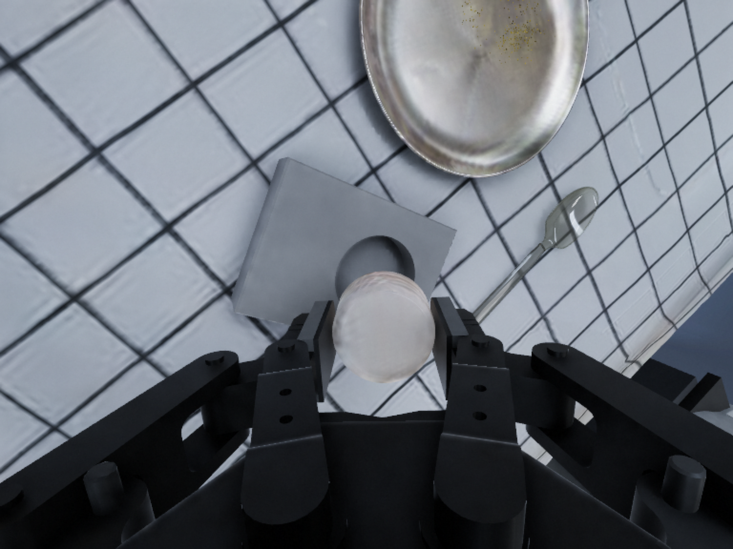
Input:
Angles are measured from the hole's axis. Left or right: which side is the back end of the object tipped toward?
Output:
Left
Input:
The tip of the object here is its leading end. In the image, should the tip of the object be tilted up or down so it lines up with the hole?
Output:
down
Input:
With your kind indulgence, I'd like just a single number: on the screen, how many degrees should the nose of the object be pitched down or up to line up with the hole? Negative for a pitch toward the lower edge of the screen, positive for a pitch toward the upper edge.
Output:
-3°
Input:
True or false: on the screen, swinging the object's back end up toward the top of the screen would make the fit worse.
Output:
False
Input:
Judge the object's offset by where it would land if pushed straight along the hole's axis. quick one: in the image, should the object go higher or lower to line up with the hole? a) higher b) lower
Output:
a
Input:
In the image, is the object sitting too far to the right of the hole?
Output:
No
